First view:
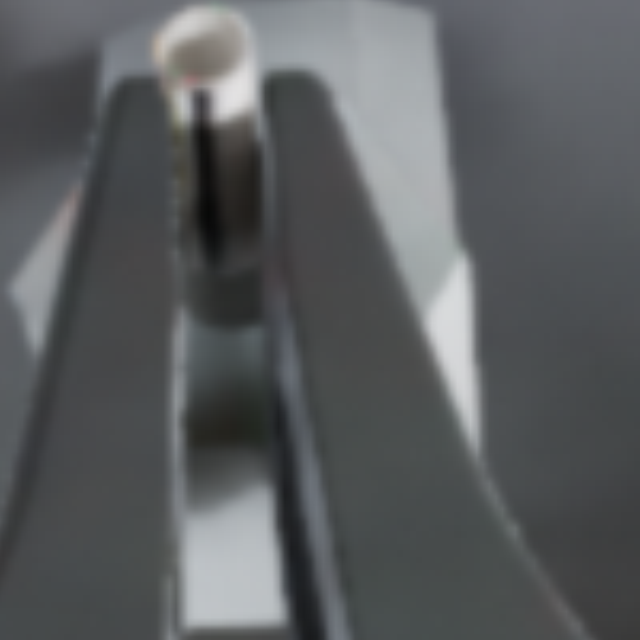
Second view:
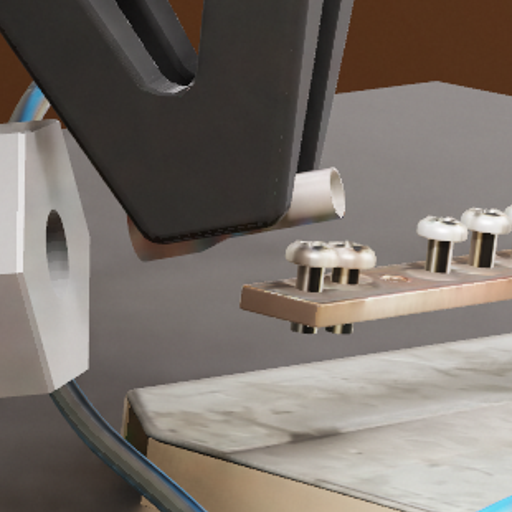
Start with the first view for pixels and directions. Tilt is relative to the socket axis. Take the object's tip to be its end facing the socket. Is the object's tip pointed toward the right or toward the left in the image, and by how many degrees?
Toward the left, 3°

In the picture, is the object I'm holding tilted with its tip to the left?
Yes

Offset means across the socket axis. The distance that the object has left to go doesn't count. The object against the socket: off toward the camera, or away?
toward the camera

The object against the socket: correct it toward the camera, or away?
away

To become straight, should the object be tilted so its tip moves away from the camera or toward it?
It should be tilted so its tip moves toward the camera.
